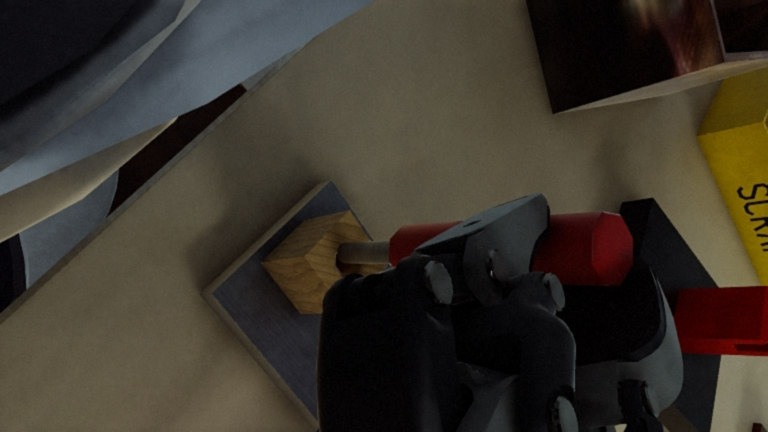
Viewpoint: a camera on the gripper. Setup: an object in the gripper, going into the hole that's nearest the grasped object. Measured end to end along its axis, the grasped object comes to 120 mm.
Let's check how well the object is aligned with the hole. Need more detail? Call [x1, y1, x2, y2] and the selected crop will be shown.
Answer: [300, 210, 400, 310]
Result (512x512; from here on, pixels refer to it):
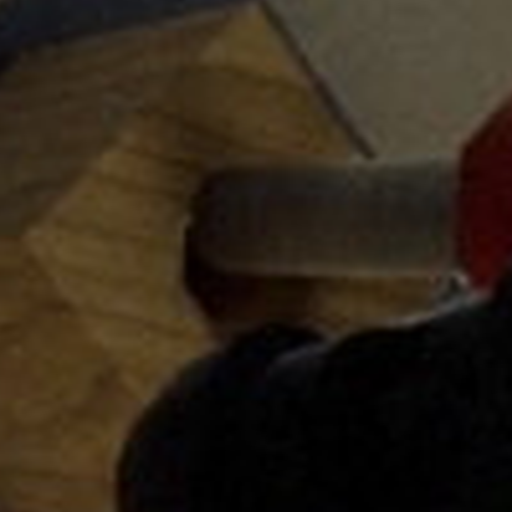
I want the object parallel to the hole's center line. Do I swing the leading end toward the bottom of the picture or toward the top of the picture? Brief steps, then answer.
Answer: Leading end at (231, 218)
30 mm back along its center line: (463, 215)
If it were straight, that would be at (482, 183)
The difference has a component of 29.7 px toward the bottom of the picture
At about 14.06 px/mm, that's 29.7 / 14.06 = 2.1 mm
Its back end leans asin(2.1 / 30) = 4° that way, so its leading end points toward the top of the picture
Final answer: Down
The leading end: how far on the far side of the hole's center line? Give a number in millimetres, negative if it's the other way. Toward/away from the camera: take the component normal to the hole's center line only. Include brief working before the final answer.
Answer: Leading end at (231, 218), hole at (247, 260)
Gap along the axis ≈ 1.0 mm
Pushed straight in, it lands at (224, 219)
Its miss has a component of 18.2 px nearer to the camera
Scale that way ≈ 10.12 px/mm
Offset = 18.2 / 10.12 = 1.8 mm
Final answer: -1.8
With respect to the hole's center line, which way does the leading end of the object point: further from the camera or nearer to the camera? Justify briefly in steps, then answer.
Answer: Leading end at (231, 218)
30 mm back along its center line: (463, 215)
If it were straight, that would be at (482, 183)
The difference has a component of 21.1 px nearer to the camera
At about 10.53 px/mm, that's 21.1 / 10.53 = 2.0 mm
Its back end leans asin(2.0 / 30) = 4° that way, so its leading end points further from the camera
Final answer: Further
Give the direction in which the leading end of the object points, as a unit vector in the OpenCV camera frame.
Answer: [-0.60, 0.06, 0.80]
